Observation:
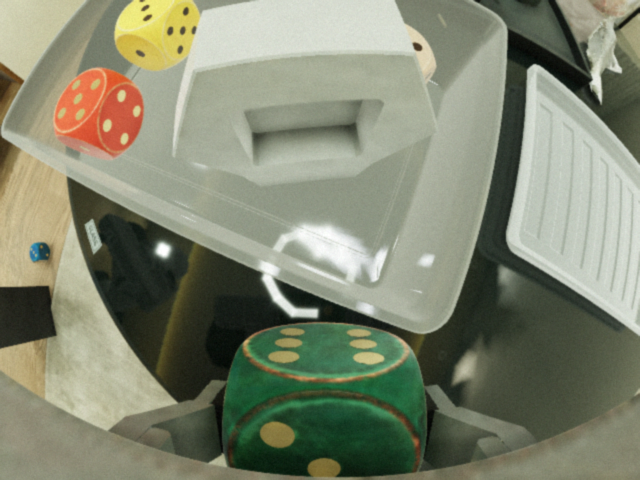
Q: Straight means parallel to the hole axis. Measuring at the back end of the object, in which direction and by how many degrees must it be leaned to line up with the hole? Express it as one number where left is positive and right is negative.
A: -7°
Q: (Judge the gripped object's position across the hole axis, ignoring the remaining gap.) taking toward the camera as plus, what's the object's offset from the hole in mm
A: +25.8 mm
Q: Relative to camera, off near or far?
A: Near
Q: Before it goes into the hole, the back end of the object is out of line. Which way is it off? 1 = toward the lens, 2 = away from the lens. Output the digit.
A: 2
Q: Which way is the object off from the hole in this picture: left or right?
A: left
